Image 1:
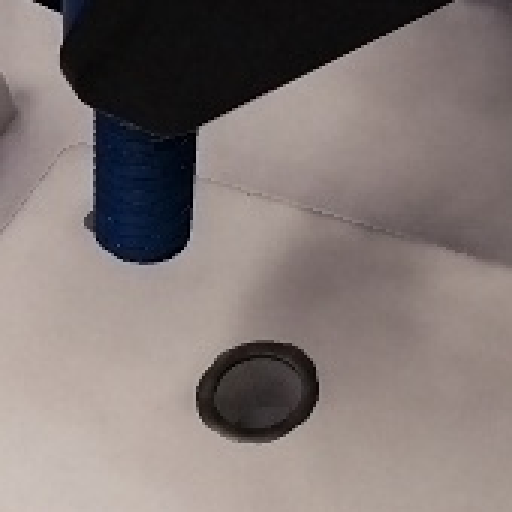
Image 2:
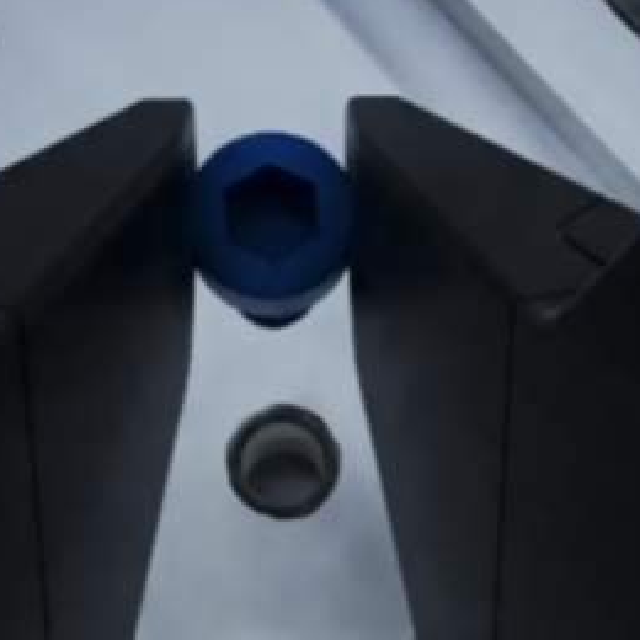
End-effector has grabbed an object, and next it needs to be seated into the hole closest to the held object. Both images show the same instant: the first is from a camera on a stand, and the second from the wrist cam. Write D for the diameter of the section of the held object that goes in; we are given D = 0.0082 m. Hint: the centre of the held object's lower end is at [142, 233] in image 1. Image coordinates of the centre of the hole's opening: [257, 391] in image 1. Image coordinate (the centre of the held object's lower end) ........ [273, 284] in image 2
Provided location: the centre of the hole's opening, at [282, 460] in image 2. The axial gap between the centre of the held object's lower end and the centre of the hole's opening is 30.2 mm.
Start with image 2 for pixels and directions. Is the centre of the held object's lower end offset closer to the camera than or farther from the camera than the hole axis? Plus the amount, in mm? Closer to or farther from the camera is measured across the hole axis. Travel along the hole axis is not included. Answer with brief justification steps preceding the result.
Image 2: leading end at [273, 284], hole at [282, 460]
Image 1: leading end at [142, 233], hole at [257, 391]
Let g be the gap along the axis, d the offset away from image 2's camera, and s the offset to the right in image 2
s ≈ -0.2 mm
In image 2 it looks 15.8 mm out along the axis: 0.33 g + 0.95 d = 15.8
In image 1 it looks 15.5 mm out along the axis: 0.57 g - 0.24 d + 0.79 s = 15.5
Solving: g = 30.1 mm, d = 6.2 mm
So: 6.2 mm farther

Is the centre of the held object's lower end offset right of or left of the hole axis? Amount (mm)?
0.2 mm left

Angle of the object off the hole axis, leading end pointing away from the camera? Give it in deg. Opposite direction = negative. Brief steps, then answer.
If it were straight, the object would be seen about 26° from end-on
It's seen about 11° from end-on
Its top leans 26 - 11 = 15° closer to the camera, so its leading end points farther from the camera
So: 15
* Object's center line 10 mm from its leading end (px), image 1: [145, 142]
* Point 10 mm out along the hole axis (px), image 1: [242, 334]
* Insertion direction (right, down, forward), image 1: [0.31, 0.56, 0.76]
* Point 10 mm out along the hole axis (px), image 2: [281, 427]
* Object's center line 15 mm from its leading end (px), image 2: [272, 249]
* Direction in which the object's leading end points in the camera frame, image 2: [0.00, 0.30, 0.95]
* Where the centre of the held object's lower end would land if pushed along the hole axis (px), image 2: [278, 404]
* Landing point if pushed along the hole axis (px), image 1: [203, 421]
